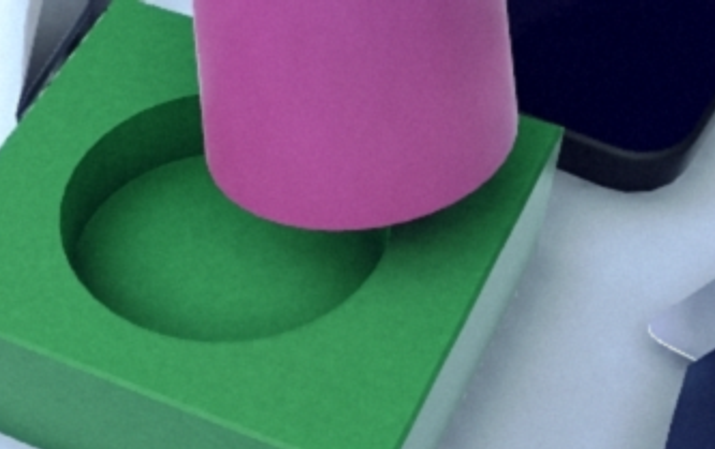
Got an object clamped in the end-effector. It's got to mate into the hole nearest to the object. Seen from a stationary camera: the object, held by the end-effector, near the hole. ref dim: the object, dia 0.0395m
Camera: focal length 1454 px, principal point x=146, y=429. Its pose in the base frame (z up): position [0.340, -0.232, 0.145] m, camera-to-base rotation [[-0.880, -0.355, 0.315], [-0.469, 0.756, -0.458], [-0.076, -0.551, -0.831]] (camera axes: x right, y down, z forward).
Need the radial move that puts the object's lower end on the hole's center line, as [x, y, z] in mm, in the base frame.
[13.4, 12.1, 0.0]

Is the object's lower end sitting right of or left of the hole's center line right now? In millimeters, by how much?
17 mm right

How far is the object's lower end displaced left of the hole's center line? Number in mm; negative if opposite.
-17

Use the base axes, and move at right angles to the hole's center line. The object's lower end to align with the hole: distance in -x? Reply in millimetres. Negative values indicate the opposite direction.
-13

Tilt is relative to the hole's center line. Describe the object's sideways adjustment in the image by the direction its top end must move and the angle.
Right, 7°

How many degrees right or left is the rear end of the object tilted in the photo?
7° left.

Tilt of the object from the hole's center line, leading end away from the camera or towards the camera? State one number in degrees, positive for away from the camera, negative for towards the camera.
-10

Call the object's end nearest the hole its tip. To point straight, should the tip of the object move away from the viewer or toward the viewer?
away

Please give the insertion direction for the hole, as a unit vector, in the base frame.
[0.00, 0.00, -1.00]

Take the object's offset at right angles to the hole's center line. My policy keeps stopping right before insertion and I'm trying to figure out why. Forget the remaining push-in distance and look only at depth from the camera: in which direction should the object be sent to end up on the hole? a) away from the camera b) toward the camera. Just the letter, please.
b

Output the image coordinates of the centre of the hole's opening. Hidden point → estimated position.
x=224, y=209

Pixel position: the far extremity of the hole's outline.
x=229, y=91

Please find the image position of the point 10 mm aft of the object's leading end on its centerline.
x=351, y=64

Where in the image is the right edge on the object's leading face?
x=517, y=113

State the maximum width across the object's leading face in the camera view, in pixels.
313

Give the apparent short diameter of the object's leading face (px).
182

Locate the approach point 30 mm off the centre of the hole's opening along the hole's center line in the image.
x=216, y=32

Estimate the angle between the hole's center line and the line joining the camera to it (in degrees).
42

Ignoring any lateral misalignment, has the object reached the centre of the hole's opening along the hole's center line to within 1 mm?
no

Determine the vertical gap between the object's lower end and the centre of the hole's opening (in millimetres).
9

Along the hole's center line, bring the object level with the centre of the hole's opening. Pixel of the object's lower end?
x=355, y=177
